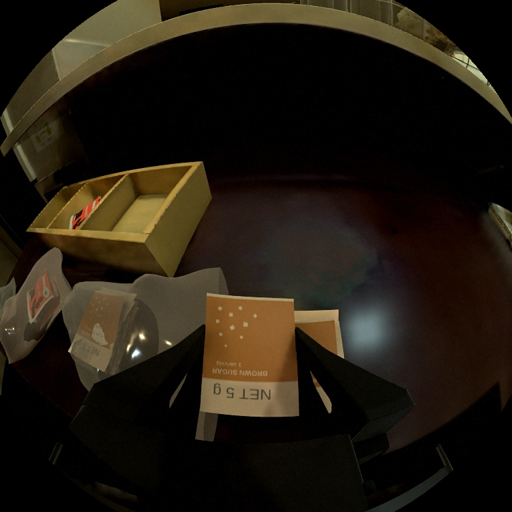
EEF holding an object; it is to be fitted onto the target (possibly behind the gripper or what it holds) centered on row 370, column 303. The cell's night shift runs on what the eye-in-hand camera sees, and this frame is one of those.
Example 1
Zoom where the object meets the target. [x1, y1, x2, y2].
[90, 190, 350, 450]
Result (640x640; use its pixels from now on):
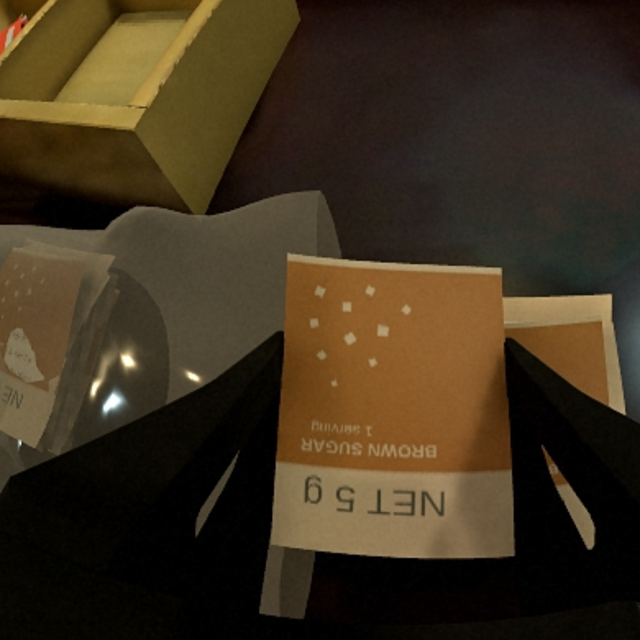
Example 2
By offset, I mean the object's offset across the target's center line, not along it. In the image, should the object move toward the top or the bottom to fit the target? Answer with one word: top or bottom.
bottom
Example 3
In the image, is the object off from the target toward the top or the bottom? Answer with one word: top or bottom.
top
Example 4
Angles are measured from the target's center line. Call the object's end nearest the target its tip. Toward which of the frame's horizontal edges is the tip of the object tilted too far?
Toward the top edge
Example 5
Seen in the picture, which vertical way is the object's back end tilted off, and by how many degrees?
Down, 4°
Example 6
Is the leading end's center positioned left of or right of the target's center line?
Left
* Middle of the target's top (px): (524, 443)
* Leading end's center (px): (408, 409)
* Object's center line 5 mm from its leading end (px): (409, 406)
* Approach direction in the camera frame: [0.07, 0.61, 0.79]
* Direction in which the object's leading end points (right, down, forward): [-0.02, 0.56, 0.83]
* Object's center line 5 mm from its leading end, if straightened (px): (407, 405)
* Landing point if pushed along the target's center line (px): (414, 421)
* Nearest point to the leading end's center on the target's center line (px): (540, 434)
